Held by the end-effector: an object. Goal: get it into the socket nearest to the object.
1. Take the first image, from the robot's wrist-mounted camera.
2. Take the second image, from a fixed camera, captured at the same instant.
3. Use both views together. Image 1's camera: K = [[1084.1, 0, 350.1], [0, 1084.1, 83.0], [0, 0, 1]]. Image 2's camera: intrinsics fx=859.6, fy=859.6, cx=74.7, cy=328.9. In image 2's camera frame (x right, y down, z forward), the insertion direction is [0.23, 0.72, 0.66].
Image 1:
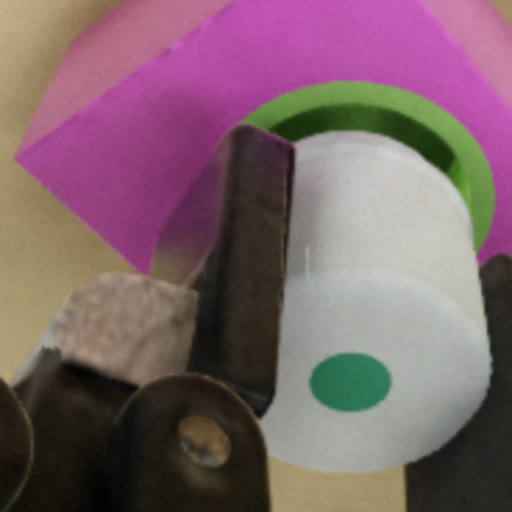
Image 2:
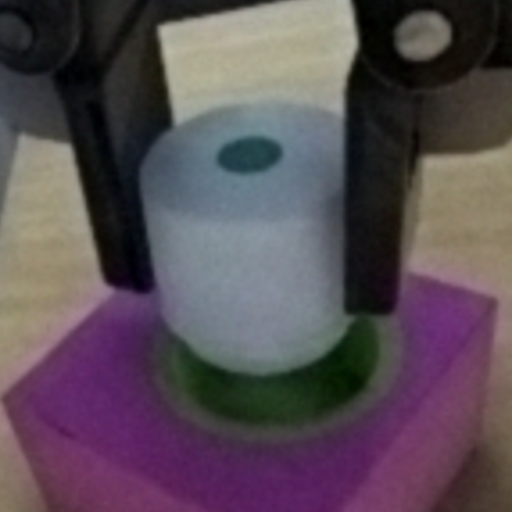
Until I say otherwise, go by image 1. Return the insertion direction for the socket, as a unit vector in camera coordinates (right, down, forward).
[0.01, -0.51, 0.86]

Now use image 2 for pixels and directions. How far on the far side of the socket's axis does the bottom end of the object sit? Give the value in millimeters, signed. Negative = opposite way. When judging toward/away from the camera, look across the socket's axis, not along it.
2

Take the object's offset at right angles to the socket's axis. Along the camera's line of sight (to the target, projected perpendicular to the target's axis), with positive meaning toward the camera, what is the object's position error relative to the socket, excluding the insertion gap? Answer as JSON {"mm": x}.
{"mm": -2}

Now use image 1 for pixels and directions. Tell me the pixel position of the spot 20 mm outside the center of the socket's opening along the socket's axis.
[348, 309]

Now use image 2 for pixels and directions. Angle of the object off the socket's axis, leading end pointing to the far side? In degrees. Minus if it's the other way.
0.0

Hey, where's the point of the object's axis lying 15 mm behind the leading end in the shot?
[256, 237]

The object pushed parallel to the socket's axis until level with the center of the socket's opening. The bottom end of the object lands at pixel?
[265, 336]

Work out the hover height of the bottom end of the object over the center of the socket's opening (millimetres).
5

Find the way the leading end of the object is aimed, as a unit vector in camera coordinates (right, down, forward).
[0.21, 0.72, 0.66]

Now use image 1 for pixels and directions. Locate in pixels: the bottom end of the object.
[347, 213]

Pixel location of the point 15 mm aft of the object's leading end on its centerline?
[348, 293]

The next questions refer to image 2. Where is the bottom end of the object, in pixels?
[262, 314]

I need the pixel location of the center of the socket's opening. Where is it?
[272, 345]

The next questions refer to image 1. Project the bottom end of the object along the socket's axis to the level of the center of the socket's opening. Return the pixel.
[347, 191]

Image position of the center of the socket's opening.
[350, 205]

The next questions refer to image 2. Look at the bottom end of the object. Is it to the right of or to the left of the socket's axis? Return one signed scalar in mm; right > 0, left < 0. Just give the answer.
-1

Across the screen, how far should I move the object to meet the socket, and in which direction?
1 mm to the right

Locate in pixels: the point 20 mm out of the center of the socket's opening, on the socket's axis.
[261, 245]

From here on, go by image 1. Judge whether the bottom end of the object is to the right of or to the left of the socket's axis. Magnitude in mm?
0 mm

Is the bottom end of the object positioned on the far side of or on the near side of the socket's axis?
near side

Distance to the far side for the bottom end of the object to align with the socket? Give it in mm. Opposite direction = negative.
2
